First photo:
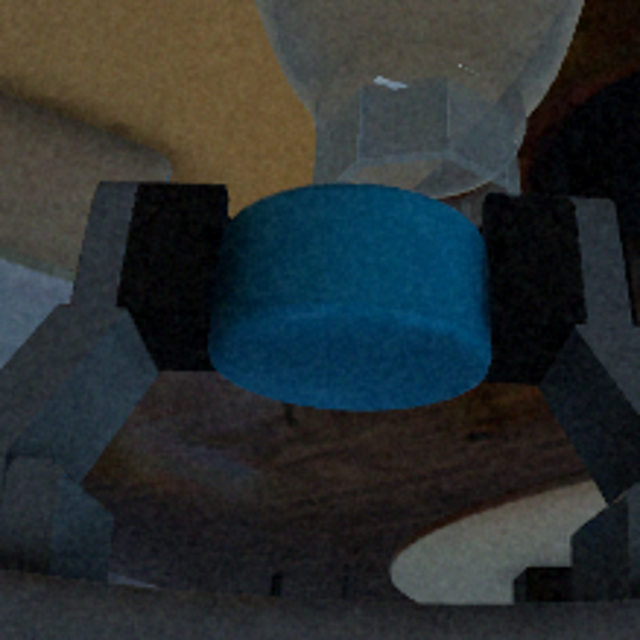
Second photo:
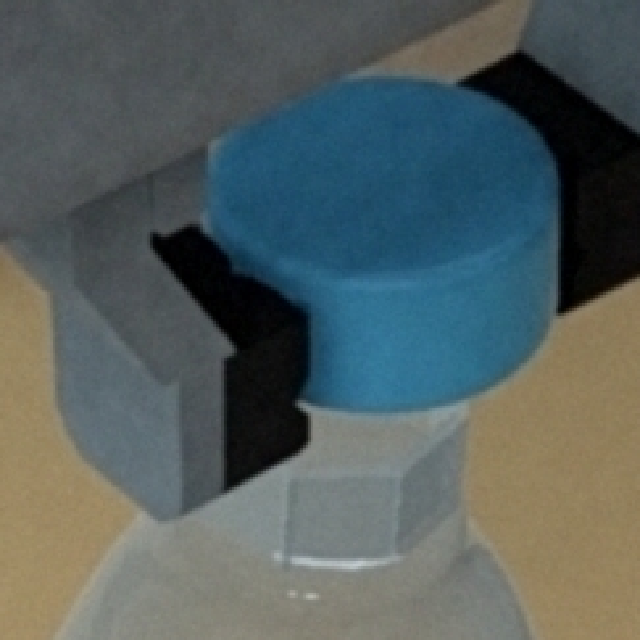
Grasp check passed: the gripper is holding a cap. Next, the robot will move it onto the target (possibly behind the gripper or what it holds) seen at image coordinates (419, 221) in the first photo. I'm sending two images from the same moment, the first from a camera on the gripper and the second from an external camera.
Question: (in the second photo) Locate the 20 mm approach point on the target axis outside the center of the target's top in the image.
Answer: (342, 211)
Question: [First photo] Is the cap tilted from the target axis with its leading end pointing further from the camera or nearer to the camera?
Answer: nearer
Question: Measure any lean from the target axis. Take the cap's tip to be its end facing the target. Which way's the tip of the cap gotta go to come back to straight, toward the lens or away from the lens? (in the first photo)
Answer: Away
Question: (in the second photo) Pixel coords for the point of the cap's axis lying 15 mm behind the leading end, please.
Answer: (380, 172)
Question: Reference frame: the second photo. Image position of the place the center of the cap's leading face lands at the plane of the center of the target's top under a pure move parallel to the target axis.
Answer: (380, 337)
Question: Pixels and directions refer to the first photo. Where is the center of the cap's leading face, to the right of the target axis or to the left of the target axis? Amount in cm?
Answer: left, 0.8 cm
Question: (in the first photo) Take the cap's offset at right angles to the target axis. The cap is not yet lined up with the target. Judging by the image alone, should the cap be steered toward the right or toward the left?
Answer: Toward the right
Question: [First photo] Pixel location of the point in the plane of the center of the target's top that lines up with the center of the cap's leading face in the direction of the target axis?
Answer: (355, 227)
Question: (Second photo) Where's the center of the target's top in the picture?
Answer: (328, 383)
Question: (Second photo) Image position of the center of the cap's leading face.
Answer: (382, 310)
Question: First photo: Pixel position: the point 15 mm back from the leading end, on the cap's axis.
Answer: (348, 372)
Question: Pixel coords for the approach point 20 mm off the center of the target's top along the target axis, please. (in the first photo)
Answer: (418, 376)
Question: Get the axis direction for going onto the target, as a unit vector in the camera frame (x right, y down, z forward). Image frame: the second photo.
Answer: [-0.06, 0.68, 0.74]
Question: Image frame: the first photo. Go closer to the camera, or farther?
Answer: Closer.
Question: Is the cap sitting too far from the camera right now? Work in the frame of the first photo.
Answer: Yes
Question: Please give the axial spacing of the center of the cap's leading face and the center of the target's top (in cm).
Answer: 0.3 cm
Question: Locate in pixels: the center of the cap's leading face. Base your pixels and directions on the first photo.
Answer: (354, 250)
